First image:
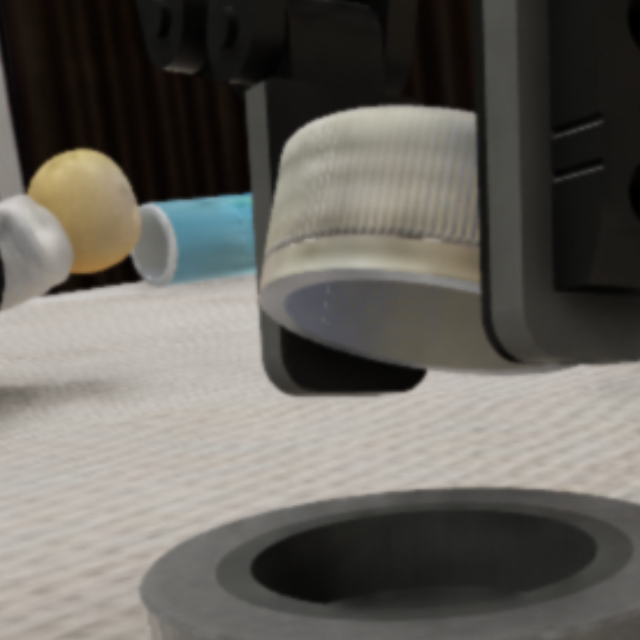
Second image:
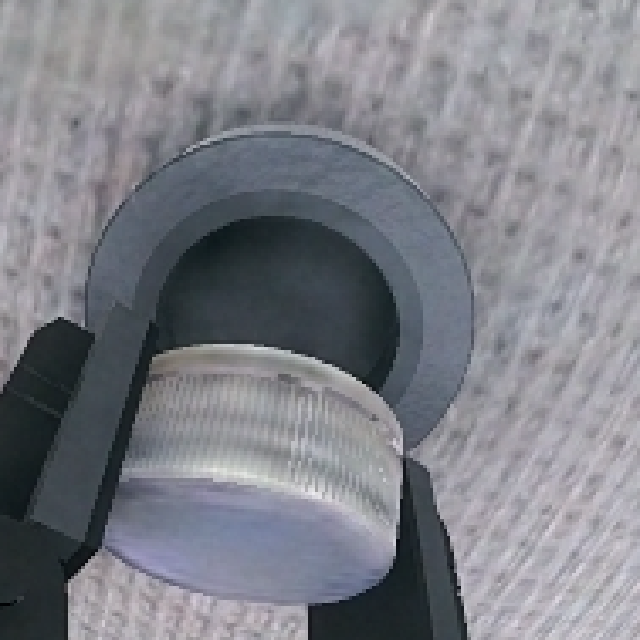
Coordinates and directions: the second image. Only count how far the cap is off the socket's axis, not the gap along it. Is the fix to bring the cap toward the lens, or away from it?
Toward the lens, 4 mm.

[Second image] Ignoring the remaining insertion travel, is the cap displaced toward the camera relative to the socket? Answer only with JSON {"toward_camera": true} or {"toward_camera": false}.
{"toward_camera": false}

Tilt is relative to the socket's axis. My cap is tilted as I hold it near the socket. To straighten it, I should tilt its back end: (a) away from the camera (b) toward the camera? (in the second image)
b

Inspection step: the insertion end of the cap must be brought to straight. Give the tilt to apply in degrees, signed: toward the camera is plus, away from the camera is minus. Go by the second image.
-25°
